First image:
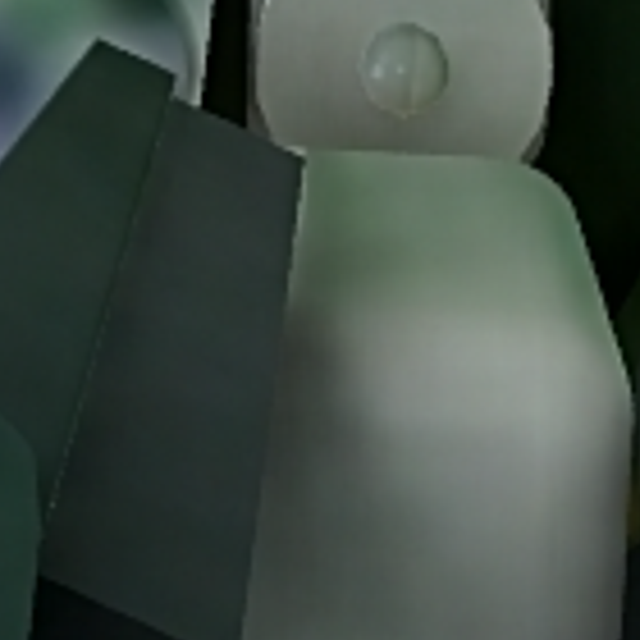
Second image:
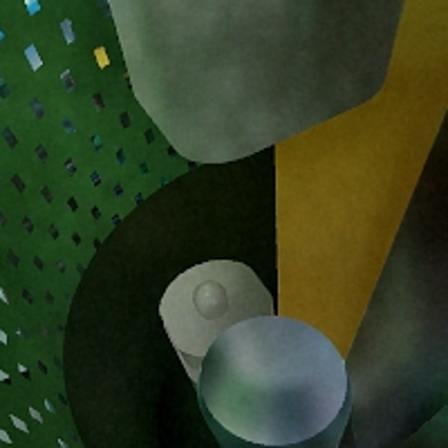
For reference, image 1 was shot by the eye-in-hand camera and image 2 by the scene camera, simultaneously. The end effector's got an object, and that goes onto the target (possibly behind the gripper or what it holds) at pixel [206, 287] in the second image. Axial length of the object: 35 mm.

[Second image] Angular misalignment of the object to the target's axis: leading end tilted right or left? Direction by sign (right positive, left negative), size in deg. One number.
-2.2

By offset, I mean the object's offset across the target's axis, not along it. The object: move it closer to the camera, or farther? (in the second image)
Closer
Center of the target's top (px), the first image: (407, 77)
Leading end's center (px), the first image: (389, 324)
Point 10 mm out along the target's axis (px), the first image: (414, 103)
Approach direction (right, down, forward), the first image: [-0.02, -0.01, 1.00]
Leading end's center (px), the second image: (244, 82)
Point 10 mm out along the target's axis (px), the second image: (195, 248)
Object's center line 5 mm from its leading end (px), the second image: (241, 26)
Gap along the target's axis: 30.8 mm
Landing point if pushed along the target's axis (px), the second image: (262, 271)
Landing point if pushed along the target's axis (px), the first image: (371, 212)

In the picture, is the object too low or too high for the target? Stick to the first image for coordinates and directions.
It's too low in the picture.
